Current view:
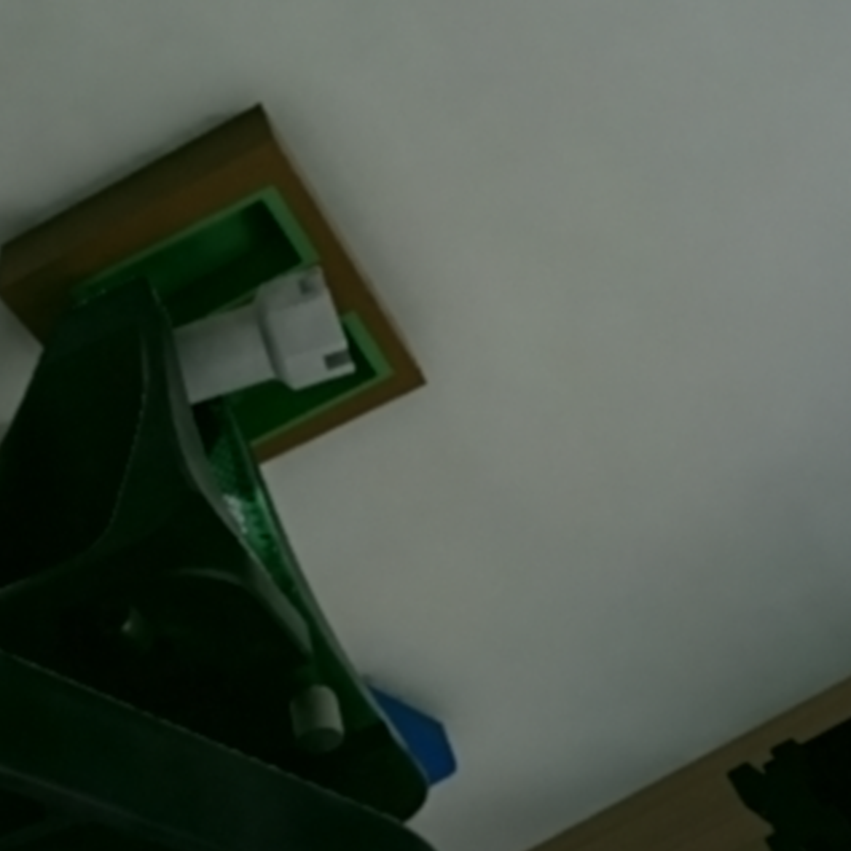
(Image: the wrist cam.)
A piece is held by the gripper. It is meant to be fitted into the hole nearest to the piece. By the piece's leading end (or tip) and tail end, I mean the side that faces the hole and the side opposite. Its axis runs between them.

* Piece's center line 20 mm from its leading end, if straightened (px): (235, 385)
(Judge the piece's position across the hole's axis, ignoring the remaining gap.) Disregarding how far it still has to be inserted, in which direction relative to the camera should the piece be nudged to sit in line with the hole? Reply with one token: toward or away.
away
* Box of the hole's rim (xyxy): [85, 194, 305, 351]
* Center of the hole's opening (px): (196, 276)
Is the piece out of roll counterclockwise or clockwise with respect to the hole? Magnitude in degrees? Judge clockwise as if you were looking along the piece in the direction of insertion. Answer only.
Clockwise, 12°
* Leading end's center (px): (221, 311)
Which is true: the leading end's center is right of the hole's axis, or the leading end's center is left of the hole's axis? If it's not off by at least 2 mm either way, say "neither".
Right
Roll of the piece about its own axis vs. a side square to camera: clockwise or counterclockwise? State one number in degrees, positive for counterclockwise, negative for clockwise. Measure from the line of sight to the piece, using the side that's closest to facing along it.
8
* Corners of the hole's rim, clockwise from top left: (85, 288), (259, 194), (305, 264), (137, 351)
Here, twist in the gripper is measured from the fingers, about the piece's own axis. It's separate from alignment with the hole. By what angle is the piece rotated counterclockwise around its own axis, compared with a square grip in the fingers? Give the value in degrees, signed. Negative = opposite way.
-10
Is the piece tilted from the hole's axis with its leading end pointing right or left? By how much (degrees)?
0°
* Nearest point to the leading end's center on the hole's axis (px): (203, 322)
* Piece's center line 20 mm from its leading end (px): (236, 386)
